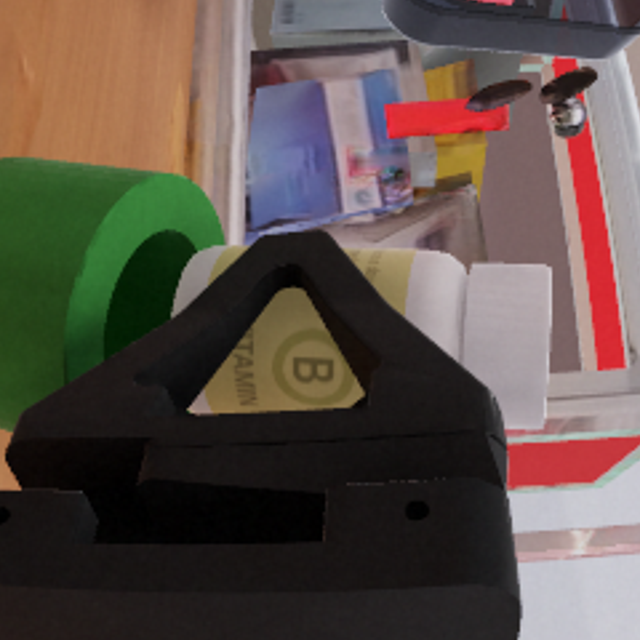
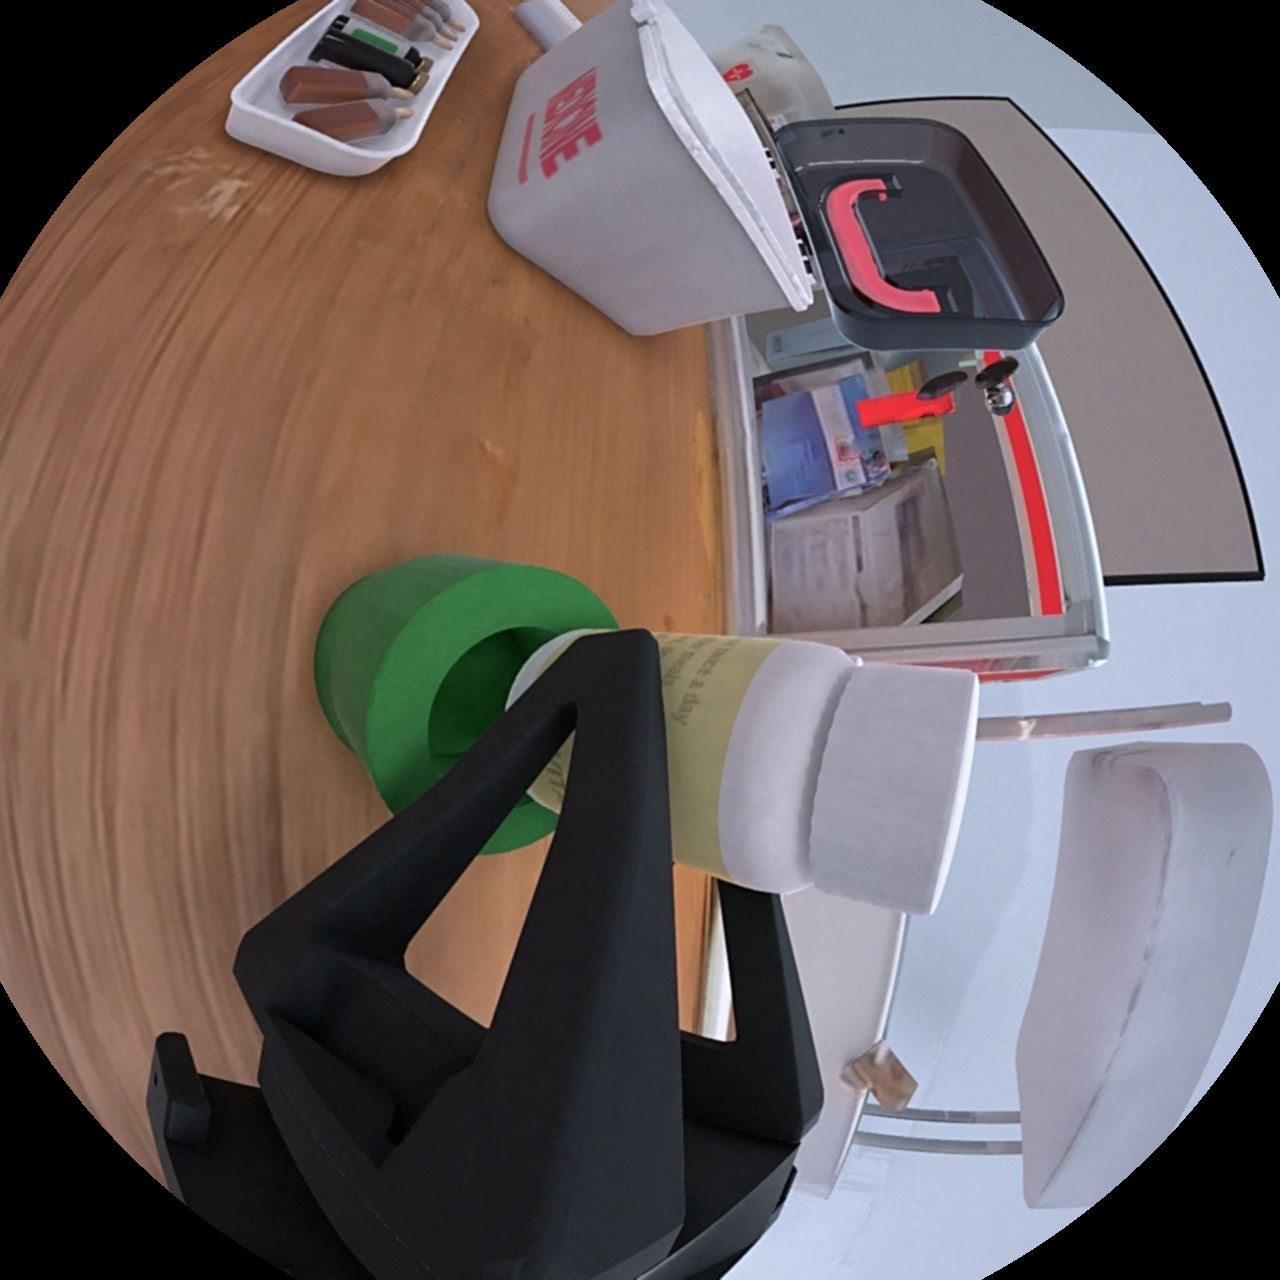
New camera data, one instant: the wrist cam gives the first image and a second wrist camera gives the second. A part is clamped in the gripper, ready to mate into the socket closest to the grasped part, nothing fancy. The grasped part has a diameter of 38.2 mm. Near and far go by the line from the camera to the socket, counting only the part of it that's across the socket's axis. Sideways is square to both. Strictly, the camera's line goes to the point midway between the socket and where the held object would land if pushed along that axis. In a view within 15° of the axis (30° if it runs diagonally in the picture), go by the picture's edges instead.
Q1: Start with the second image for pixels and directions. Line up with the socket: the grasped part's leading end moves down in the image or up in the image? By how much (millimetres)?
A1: 6.4 mm down
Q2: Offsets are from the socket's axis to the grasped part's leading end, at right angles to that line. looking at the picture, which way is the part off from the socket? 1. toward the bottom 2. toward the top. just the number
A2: 2
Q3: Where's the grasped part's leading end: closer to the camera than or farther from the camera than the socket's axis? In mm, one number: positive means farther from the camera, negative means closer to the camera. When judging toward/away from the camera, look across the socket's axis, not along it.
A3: 8.2
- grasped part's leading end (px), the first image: [198, 331]
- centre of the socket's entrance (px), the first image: [158, 323]
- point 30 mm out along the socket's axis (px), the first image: [288, 350]
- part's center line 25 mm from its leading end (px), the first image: [308, 337]
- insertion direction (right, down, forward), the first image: [-0.89, -0.14, 0.44]
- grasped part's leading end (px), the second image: [572, 719]
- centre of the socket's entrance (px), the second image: [519, 723]
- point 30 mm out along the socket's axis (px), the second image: [614, 783]
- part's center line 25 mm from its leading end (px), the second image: [666, 741]
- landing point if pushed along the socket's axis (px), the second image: [560, 713]
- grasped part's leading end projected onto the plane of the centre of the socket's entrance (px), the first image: [182, 328]
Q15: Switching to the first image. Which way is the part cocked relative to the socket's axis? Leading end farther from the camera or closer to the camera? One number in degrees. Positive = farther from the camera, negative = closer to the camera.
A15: -6
